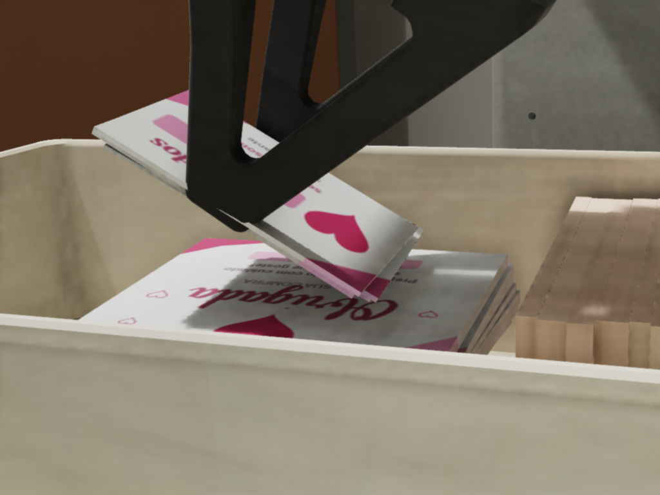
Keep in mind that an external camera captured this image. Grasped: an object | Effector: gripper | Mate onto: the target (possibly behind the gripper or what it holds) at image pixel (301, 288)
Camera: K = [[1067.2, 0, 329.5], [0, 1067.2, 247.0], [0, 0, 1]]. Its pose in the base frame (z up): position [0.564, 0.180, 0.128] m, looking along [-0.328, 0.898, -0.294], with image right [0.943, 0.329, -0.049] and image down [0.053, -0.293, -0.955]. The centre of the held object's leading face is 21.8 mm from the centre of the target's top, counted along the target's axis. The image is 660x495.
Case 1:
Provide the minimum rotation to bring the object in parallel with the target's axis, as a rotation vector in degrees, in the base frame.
[-1, -30, 0]
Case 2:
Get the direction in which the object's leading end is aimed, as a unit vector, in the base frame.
[-0.50, 0.01, -0.87]
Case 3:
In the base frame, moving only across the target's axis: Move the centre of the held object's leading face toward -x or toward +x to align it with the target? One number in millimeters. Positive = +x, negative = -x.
5.7
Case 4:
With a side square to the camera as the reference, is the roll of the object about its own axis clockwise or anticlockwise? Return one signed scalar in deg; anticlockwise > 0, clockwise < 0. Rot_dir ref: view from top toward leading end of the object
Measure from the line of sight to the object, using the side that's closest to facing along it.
-12.5
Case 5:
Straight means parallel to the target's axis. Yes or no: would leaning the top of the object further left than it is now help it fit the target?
yes
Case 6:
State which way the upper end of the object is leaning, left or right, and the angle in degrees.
Right, 27.3 degrees
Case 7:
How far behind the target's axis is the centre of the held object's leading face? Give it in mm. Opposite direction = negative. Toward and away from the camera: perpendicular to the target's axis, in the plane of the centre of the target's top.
3.0
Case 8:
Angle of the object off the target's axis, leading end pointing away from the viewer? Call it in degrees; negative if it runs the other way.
13.2
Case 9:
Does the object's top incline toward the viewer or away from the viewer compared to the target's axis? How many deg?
13.2° toward
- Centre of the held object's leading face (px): (273, 194)
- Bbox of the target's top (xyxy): [60, 235, 509, 365]
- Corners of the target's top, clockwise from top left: (60, 330), (205, 235), (509, 252), (441, 365)
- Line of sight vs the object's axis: 65.7°
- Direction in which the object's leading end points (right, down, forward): [-0.43, 0.80, 0.43]
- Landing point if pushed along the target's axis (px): (279, 285)
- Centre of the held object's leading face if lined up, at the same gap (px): (296, 196)
